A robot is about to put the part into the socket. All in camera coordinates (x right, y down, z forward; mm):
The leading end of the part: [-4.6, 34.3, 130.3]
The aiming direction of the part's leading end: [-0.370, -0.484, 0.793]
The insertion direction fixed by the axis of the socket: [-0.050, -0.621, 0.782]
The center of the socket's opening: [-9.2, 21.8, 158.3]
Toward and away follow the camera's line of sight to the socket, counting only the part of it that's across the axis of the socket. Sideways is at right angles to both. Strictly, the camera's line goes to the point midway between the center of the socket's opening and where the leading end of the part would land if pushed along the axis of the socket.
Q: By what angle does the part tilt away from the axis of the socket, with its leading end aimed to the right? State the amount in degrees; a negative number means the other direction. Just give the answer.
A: -19
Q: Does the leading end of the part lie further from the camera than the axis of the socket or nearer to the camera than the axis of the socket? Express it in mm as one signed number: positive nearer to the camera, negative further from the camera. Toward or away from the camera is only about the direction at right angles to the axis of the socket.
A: 7.7
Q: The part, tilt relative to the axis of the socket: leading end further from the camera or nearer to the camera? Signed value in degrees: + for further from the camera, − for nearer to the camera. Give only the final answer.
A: 7
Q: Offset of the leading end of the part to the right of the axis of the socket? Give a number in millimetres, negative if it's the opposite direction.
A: 3.0
